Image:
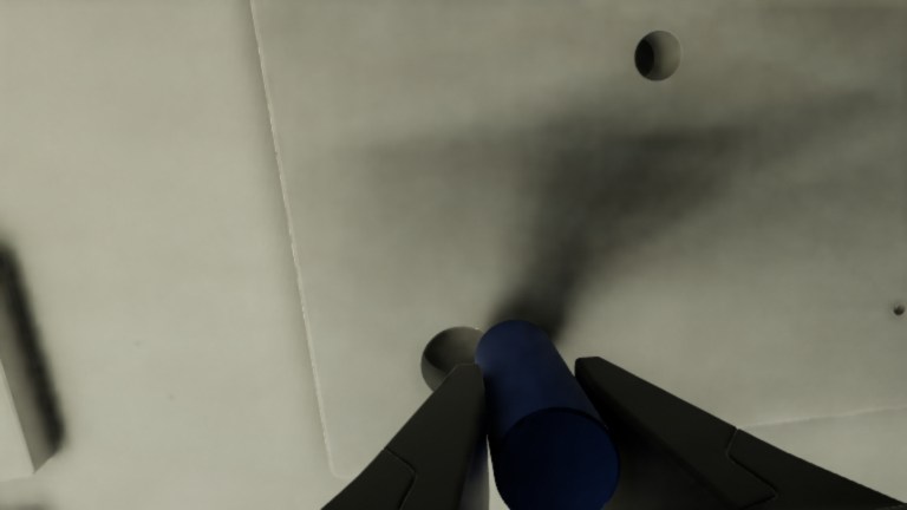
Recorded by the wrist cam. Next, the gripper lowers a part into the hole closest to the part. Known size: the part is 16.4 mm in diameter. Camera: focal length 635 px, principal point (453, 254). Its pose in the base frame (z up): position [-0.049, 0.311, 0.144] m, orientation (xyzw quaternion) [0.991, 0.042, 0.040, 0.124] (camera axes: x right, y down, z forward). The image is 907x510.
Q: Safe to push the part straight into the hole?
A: No. Swing the part's tail end 8° away from the viewer, pivoting on its leading end. Shift the part 11.0 mm to the left. Then slide it straight in.
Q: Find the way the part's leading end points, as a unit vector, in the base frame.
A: [0.06, -0.12, -0.99]
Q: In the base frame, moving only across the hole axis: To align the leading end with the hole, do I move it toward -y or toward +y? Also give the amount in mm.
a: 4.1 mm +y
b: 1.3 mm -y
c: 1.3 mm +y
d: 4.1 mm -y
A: d
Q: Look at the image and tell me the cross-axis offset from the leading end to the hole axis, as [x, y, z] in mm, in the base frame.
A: [-10.2, -4.1, 0.0]
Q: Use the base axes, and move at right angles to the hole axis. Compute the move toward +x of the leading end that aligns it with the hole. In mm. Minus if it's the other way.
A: -10.2
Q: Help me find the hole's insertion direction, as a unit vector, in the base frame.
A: [0.00, 0.00, -1.00]
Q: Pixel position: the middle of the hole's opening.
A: (461, 364)
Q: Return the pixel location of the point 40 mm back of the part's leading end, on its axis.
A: (546, 440)
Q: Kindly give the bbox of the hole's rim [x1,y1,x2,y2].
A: [421, 326, 500, 400]
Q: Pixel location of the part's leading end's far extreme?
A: (525, 395)
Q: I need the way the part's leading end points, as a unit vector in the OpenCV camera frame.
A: [-0.02, -0.13, 0.99]
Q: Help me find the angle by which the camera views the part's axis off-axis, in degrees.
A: 18°
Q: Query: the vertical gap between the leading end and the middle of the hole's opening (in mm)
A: 4.7 mm
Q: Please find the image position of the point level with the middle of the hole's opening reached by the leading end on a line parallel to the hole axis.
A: (511, 349)
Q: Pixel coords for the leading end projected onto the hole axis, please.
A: (463, 373)
